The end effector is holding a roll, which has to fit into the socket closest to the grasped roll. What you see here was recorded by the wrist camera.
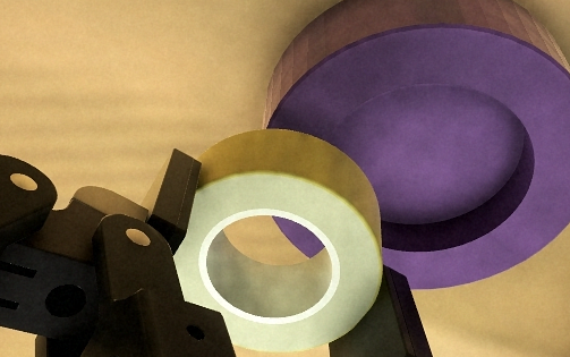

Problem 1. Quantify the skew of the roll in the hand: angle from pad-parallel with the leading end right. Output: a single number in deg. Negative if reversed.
0

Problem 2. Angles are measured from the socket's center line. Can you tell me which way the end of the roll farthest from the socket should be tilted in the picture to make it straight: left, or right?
Right

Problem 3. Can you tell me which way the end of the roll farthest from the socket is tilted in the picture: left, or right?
Left

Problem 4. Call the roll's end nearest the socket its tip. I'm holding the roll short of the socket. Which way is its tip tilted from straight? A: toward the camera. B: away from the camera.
B

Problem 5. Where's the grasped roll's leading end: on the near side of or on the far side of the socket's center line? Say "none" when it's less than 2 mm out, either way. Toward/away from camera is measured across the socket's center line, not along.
near side

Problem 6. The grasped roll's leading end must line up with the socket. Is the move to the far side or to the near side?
far side

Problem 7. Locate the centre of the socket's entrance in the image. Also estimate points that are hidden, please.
[424, 174]

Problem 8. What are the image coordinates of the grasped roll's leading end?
[276, 218]

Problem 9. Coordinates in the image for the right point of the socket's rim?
[534, 167]

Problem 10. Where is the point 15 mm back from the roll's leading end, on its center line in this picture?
[270, 259]

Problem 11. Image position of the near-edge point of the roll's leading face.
[266, 127]

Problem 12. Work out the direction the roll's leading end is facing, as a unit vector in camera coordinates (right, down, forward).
[0.14, -0.46, 0.88]

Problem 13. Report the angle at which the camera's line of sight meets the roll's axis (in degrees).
34°

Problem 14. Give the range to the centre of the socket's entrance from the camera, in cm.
19.2 cm

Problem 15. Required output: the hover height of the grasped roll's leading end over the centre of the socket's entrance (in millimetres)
20.9 mm

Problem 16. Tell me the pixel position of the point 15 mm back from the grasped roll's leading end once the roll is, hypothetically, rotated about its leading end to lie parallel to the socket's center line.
[273, 266]

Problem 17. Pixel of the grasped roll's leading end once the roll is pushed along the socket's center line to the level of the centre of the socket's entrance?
[280, 162]
